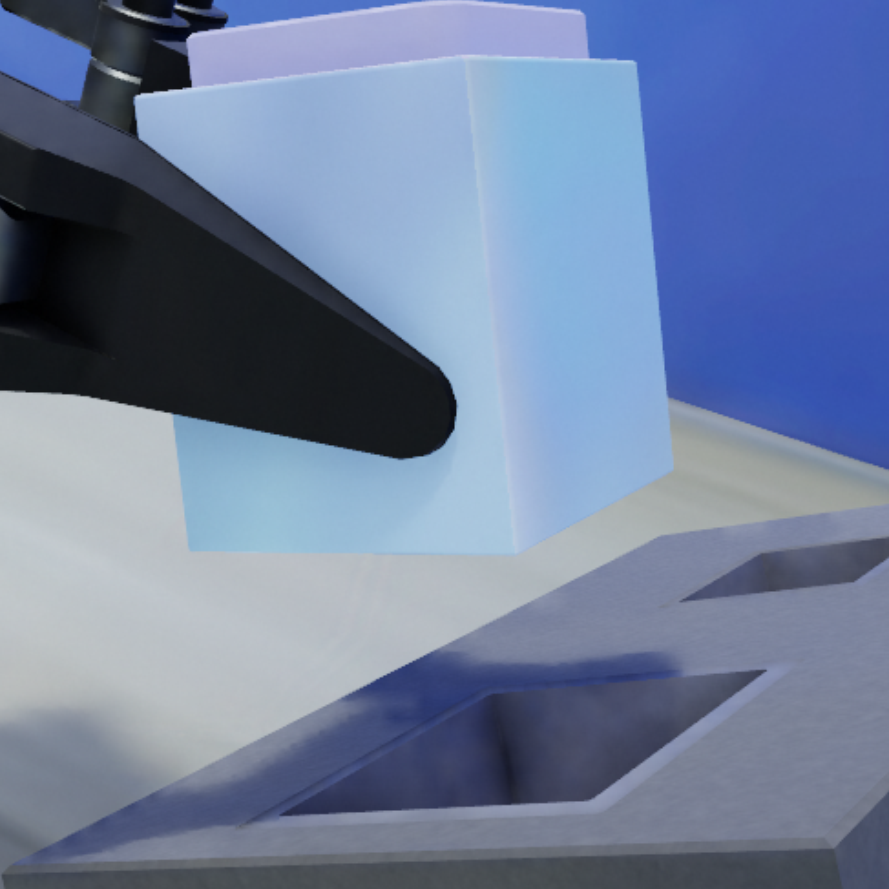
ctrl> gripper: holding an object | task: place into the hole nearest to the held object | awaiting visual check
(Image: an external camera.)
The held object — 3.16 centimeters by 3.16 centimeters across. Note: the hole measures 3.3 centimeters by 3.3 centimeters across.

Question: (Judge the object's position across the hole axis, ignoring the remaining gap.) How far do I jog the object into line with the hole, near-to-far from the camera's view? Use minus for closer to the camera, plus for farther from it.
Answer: +2.3 mm
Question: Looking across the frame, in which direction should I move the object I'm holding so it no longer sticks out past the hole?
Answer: To the right.
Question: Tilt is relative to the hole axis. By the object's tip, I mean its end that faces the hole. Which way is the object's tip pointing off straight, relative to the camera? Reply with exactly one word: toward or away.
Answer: away
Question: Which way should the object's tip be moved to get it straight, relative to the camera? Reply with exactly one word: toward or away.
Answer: toward
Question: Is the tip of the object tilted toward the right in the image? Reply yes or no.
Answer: no
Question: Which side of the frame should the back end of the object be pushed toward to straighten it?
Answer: Left
